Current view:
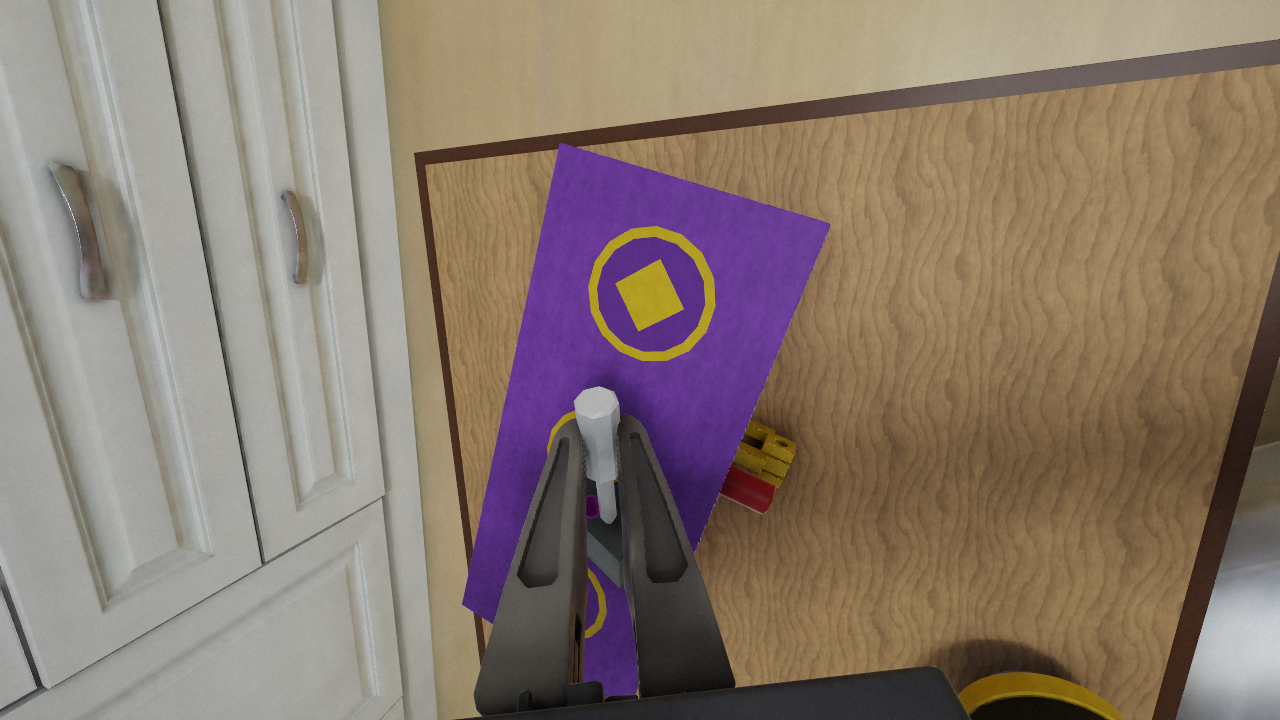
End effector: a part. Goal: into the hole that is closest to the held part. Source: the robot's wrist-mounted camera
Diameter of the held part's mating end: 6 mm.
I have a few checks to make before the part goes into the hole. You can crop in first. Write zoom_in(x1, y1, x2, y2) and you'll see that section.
zoom_in(550, 450, 650, 550)
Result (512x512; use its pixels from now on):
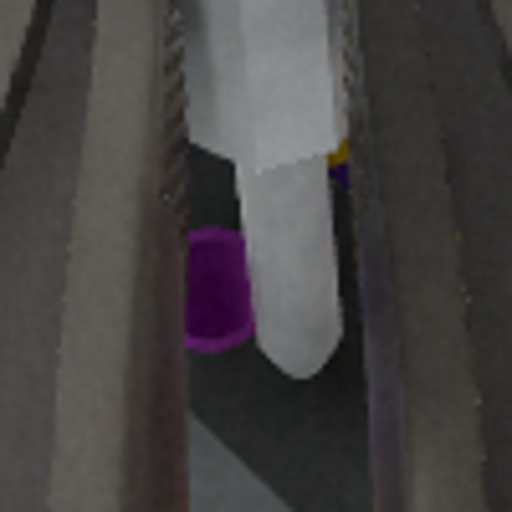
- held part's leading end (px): (302, 360)
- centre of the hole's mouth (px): (211, 288)
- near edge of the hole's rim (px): (215, 339)
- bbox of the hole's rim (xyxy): [159, 238, 262, 339]
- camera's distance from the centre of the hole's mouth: 18.8 cm
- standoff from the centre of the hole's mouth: 0.5 mm
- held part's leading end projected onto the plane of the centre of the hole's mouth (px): (302, 362)
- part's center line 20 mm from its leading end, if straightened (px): (295, 252)
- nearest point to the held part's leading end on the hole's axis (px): (210, 285)
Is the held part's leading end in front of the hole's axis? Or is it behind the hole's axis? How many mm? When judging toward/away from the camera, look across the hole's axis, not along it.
in front, 6.4 mm
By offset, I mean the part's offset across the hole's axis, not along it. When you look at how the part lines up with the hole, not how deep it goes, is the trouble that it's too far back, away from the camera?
No
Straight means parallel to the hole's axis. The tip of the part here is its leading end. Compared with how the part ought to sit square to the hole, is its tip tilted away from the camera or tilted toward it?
Toward it
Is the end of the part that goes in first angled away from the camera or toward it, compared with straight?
toward
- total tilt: 12 degrees
